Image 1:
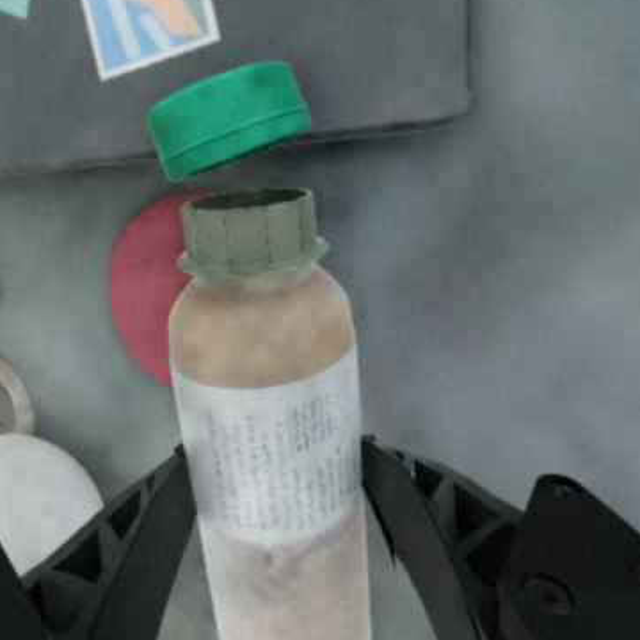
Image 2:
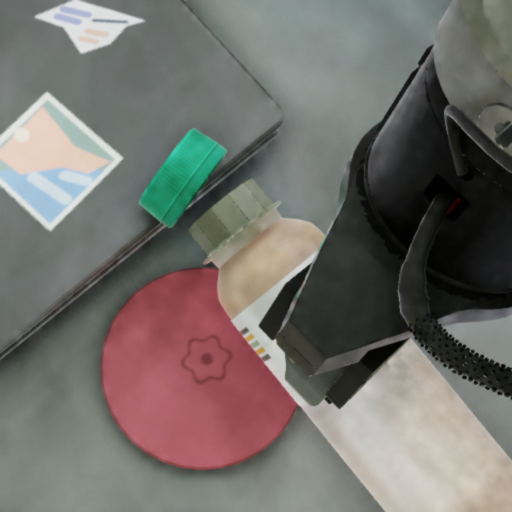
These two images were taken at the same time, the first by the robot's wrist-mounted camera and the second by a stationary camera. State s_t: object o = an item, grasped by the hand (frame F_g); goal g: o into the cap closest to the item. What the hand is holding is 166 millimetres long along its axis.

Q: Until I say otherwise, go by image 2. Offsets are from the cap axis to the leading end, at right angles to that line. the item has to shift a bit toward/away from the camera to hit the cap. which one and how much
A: away, 5 mm
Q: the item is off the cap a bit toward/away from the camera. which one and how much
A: toward, 5 mm
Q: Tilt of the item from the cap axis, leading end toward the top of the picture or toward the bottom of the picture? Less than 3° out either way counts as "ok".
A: up
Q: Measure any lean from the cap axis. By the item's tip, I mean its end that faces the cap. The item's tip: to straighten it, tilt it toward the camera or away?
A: Toward, by 6°.
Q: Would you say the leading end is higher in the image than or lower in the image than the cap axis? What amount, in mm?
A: 0 mm
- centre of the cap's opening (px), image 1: (242, 155)
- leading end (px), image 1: (247, 198)
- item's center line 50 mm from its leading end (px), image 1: (266, 366)
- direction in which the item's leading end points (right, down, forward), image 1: [-0.09, -0.96, -0.26]
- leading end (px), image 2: (220, 205)
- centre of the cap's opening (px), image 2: (199, 189)
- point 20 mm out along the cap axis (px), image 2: (237, 218)
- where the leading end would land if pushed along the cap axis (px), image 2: (199, 189)
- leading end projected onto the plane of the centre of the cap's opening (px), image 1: (232, 159)
